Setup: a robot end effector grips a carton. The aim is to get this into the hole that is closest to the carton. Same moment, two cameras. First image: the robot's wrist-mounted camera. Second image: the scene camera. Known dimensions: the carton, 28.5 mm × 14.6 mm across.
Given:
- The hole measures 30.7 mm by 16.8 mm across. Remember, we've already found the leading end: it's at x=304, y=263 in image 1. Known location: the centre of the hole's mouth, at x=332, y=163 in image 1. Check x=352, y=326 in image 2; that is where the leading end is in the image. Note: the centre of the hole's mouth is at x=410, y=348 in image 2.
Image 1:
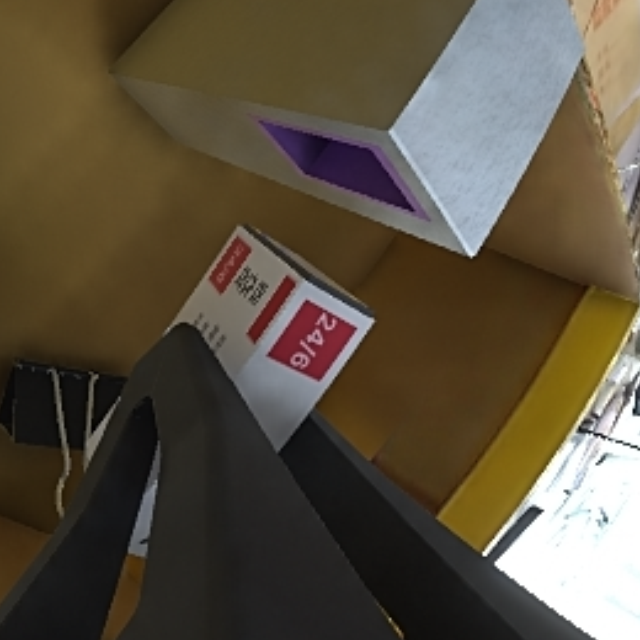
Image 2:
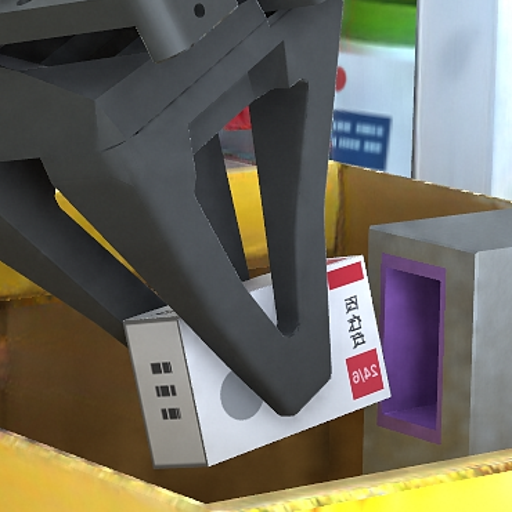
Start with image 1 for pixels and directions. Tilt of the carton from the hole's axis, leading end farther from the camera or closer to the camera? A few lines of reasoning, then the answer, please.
If it were straight, the carton would be seen about 82° from end-on
It's seen about 93° from end-on
Its back end leans 93 - 82 = 11° farther from the camera, so its leading end points closer to the camera
=> Closer

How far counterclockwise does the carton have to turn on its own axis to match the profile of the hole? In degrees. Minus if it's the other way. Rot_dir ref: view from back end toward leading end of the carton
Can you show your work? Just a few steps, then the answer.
Across its leading end, its midline runs from x=270, y=242 to x=335, y=282
Matched to the hole, that would run from x=275, y=246 to x=331, y=279
So it's rolled about 12° counterclockwise
=> -12

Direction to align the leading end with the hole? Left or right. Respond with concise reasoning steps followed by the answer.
Leading end at x=304, y=263, hole at x=332, y=163
Gap along the axis ≈ 17.4 mm
Pushed straight in, it lands at x=366, y=180
Its miss has a component of 36.8 px right
Scale that way ≈ 5.79 px/mm
Offset = 36.8 / 5.79 = 6.4 mm
=> Left

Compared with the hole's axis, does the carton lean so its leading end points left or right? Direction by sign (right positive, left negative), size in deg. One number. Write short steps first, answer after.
Leading end at x=304, y=263
30 mm back along its center line: x=201, y=408
If it were straight, that would be at x=186, y=407
The difference has a component of 14.0 px right
At about 6.06 px/mm, that's 14.0 / 6.06 = 2.3 mm
Its back end leans asin(2.3 / 30) = 4° that way, so its leading end points left
=> -4

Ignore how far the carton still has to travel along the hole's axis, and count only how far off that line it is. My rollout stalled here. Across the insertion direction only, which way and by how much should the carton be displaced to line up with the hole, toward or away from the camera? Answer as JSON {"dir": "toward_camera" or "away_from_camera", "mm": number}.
{"dir": "away_from_camera", "mm": 3.6}

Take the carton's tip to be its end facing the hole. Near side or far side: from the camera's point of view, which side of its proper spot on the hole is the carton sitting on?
Near side
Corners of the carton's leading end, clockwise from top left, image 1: x=241, y=219, x=301, y=257, x=379, y=314, x=308, y=272
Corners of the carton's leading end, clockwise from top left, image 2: x=311, y=259, x=366, y=253, x=394, y=395, x=339, y=398
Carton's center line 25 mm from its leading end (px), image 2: x=268, y=356
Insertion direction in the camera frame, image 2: [0.76, -0.10, 0.64]
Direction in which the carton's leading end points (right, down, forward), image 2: [0.63, -0.21, 0.75]
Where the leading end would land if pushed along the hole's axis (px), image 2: x=419, y=316

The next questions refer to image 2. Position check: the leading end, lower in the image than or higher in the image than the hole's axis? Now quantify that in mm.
6.0 mm higher
